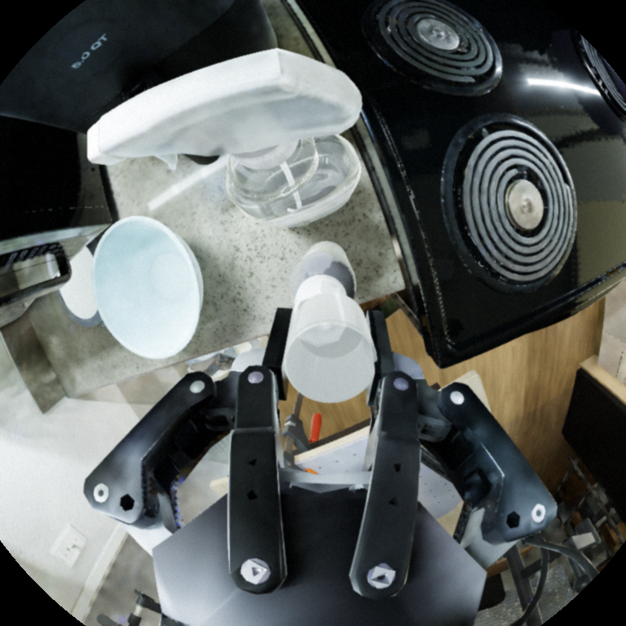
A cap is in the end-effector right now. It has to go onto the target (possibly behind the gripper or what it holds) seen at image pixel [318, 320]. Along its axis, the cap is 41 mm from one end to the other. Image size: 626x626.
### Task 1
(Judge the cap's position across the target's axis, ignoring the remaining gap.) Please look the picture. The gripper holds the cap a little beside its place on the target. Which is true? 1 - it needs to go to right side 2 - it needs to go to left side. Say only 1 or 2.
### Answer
2
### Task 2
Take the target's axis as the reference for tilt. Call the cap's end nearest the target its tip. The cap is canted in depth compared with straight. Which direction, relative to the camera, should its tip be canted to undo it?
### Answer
Toward the camera
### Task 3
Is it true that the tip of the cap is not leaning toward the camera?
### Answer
Yes
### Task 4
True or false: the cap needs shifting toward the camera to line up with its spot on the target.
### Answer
True
